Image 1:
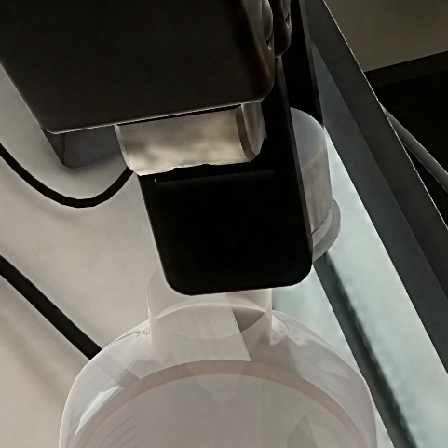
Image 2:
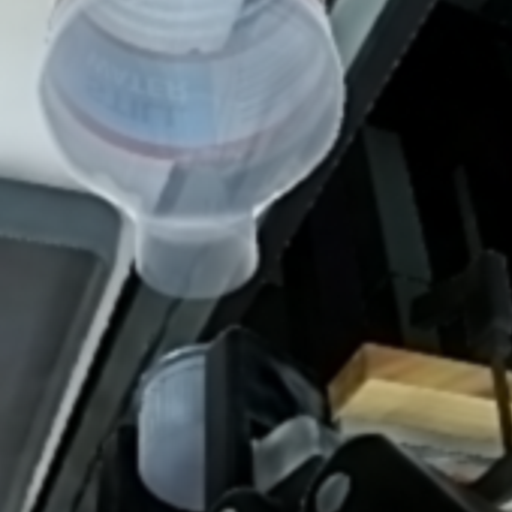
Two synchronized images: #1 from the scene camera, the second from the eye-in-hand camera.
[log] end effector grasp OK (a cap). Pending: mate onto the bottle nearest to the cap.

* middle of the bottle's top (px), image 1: [211, 334]
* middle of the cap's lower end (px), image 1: [254, 233]
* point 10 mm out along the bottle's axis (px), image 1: [209, 299]
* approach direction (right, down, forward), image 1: [0.14, 0.57, 0.81]
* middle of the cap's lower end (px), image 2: [211, 398]
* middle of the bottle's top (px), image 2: [195, 213]
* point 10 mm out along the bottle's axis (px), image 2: [196, 253]
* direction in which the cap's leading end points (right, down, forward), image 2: [0.01, -0.71, 0.70]
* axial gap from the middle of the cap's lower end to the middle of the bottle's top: 34.6 mm
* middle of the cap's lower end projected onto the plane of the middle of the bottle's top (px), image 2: [206, 250]
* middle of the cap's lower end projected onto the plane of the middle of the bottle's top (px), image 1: [254, 367]
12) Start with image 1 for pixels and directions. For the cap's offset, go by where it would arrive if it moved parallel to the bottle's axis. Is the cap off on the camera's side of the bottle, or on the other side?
the camera's side
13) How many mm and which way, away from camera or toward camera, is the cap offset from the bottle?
8.2 mm toward the camera.
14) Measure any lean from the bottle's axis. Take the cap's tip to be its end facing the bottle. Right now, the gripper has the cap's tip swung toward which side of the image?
Right
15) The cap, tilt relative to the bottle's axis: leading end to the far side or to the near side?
near side
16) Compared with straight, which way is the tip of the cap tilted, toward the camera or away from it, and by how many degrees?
Toward the camera, 12°
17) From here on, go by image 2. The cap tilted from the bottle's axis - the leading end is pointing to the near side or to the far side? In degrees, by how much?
far side, 13°
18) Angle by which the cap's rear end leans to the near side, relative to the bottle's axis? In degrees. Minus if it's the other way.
13
